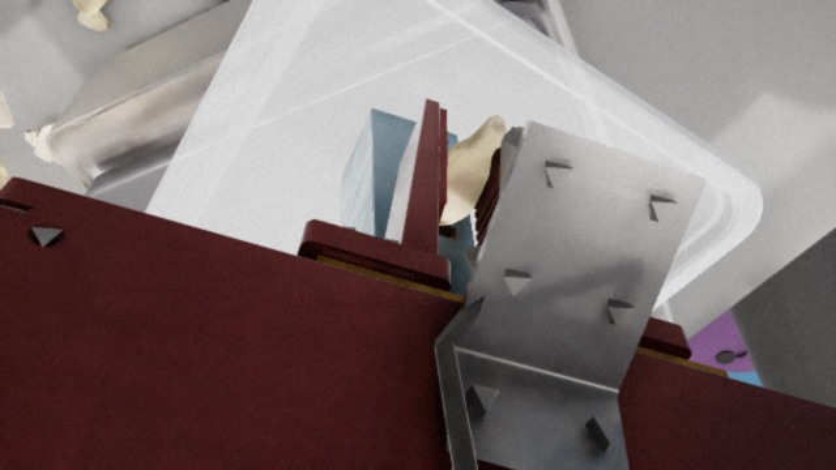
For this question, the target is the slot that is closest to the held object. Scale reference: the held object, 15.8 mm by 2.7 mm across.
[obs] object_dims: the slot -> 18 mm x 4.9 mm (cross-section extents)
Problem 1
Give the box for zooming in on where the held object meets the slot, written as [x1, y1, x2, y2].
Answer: [310, 70, 520, 280]
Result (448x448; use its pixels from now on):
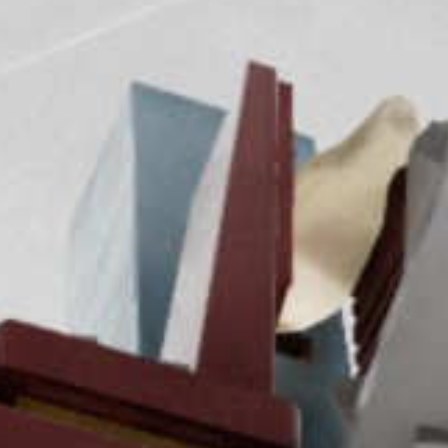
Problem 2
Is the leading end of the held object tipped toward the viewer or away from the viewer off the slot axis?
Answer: Toward
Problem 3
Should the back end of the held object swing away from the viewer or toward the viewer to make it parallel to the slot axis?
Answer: Toward
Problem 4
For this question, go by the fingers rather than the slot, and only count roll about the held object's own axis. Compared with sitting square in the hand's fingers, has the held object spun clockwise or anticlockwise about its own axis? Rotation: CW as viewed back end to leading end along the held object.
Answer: Anticlockwise
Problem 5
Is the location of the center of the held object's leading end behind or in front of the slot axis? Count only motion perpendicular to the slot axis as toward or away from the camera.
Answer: Behind
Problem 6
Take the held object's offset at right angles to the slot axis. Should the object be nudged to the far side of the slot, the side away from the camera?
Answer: No
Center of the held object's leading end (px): x=270, y=324
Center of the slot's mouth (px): x=250, y=333
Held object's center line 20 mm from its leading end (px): x=344, y=202
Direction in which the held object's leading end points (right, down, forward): [-0.45, 0.74, 0.50]
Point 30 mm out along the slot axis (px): x=350, y=155
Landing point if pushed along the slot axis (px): x=265, y=333
